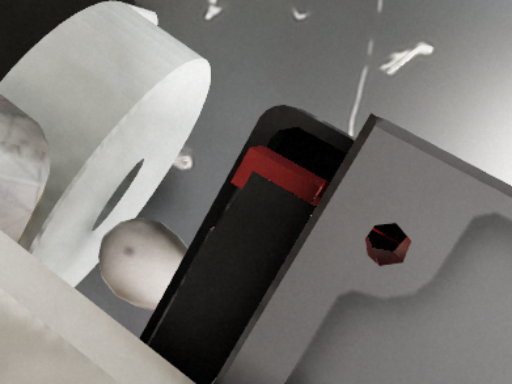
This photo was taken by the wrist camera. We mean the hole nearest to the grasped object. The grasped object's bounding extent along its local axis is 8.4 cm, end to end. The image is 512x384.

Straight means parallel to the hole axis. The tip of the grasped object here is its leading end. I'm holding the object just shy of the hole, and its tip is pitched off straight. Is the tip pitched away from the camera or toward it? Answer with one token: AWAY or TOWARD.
AWAY
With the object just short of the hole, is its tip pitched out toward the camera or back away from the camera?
Back away from the camera
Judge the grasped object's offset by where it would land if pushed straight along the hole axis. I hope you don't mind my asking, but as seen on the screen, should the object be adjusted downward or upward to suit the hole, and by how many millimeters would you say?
Upward, 8.7 mm
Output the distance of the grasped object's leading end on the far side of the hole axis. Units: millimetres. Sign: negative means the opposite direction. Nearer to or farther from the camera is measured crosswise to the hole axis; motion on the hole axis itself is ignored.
-0.5
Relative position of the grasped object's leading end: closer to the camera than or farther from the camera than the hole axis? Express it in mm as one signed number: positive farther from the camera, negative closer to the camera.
-0.5
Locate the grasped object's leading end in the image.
(105, 237)
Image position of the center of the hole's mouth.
(118, 194)
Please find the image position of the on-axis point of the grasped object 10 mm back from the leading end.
(143, 263)
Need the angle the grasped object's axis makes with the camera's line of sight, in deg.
68
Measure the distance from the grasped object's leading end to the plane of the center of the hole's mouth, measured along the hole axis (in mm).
3.4
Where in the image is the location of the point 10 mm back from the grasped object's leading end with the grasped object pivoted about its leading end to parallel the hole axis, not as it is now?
(143, 266)
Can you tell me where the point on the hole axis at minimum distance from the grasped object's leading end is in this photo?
(131, 204)
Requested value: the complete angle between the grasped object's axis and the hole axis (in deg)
12
